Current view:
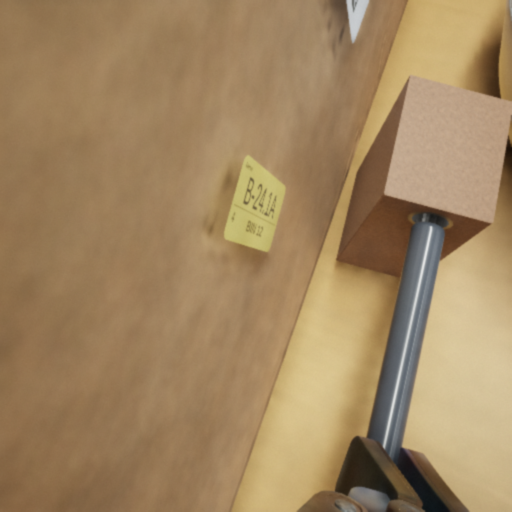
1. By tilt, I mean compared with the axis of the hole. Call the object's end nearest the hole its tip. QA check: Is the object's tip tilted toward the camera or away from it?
The tip is tilted 2° toward the camera.
